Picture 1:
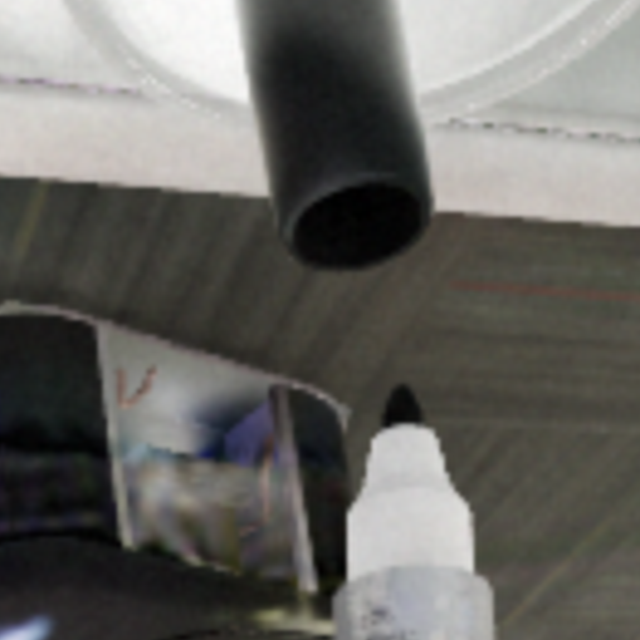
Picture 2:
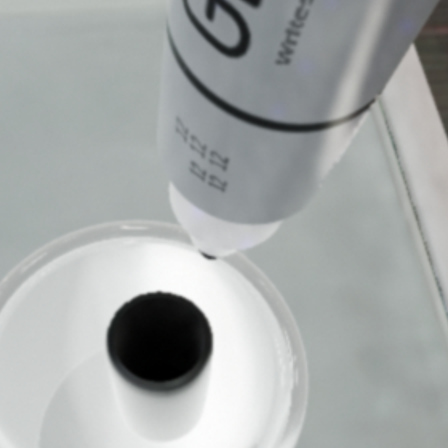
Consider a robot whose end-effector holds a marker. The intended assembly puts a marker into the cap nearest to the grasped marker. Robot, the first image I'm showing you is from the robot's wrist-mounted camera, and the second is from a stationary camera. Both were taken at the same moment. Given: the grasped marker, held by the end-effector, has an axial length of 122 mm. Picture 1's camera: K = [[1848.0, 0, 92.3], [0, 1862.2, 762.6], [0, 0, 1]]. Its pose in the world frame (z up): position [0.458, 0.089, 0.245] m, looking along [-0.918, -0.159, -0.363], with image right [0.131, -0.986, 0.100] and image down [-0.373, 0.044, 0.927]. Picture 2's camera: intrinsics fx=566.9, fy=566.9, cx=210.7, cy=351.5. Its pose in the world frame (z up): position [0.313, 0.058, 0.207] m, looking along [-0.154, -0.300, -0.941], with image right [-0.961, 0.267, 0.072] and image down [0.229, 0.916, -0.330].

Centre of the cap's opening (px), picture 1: (357, 226)
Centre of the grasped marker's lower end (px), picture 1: (400, 387)
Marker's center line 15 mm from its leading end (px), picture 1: (407, 515)
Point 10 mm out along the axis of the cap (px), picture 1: (372, 308)
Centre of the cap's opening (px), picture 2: (159, 338)
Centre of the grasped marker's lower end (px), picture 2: (209, 253)
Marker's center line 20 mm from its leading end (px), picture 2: (236, 169)
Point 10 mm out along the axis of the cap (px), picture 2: (158, 311)
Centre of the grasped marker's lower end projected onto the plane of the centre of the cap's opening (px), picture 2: (202, 299)
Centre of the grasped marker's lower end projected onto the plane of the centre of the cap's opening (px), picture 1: (379, 274)

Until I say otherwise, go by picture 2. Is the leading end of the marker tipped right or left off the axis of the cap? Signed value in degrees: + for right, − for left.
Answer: -4

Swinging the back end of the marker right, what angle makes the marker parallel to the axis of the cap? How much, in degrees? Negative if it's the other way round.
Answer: -4

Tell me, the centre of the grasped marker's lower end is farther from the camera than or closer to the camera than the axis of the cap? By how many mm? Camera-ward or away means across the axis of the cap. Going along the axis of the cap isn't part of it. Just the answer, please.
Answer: 6.9 mm farther

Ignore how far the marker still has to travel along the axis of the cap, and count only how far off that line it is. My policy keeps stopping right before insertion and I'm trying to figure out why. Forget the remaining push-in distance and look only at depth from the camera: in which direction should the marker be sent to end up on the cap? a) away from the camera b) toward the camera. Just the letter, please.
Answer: b

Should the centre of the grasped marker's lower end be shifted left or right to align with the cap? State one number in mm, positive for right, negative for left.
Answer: -6.2

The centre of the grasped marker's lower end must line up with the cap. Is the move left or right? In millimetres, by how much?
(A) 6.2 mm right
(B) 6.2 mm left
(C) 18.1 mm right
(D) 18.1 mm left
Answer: B

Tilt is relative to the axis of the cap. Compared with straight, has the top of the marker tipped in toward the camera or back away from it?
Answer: It has tipped 5 degrees in toward the camera.
